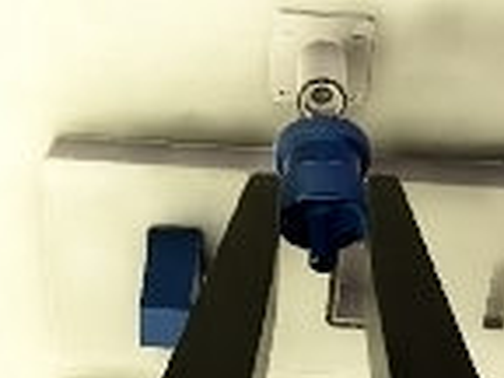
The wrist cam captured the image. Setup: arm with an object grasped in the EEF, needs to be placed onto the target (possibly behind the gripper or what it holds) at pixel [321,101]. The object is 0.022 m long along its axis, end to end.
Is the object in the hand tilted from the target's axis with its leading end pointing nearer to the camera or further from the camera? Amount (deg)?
16° nearer
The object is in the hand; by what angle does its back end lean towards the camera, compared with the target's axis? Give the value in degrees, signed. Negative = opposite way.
-16
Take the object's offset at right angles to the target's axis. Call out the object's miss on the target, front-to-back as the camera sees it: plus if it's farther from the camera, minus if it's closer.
-2 mm
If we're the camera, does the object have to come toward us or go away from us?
away from us
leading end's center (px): (322, 147)
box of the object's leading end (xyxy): [274, 112, 370, 179]
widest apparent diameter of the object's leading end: 97 px
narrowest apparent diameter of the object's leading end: 66 px
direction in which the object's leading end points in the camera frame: [0.01, -0.72, 0.69]
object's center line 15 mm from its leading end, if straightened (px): (322, 204)
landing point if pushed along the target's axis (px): (322, 89)
